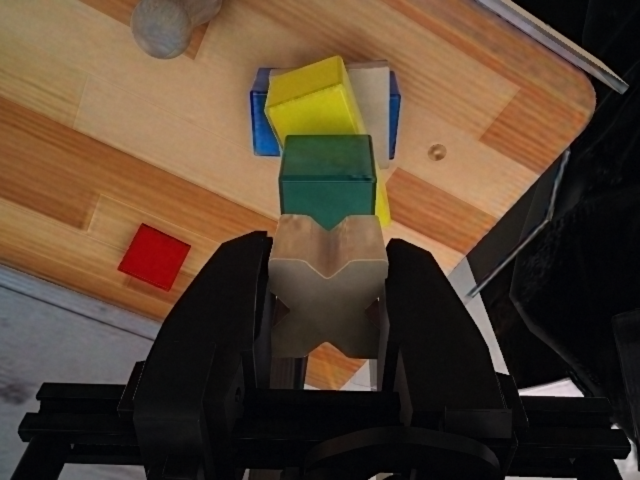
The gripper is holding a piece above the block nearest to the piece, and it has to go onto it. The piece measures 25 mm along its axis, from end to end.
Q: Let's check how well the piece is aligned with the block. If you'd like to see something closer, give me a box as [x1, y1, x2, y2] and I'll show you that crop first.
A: [190, 20, 540, 370]
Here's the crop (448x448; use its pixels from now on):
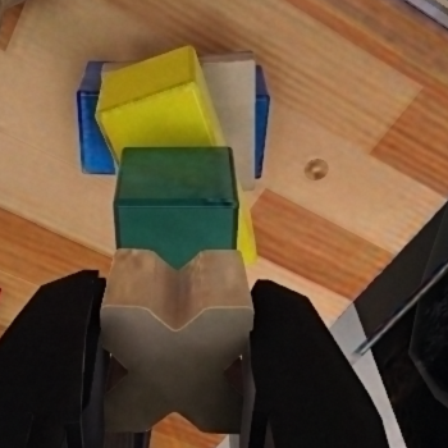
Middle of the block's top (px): (176, 253)
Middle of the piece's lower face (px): (176, 306)
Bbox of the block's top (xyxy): [111, 202, 240, 300]
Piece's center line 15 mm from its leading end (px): (175, 343)
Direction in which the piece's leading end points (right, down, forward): [0.02, -0.41, 0.91]
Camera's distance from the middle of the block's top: 16.6 cm
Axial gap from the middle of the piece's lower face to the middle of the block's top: 3.18 cm
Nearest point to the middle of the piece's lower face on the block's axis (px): (174, 342)
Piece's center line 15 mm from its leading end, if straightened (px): (176, 358)
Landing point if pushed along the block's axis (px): (177, 220)

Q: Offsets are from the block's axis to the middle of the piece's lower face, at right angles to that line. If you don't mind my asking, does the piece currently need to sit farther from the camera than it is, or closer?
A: farther

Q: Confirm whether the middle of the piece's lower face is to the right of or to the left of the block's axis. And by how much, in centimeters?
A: 0.03 cm right

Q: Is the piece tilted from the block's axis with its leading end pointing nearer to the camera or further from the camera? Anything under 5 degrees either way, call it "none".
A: Further

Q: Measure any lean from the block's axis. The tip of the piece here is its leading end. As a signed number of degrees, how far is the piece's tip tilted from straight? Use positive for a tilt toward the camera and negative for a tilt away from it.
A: -13°
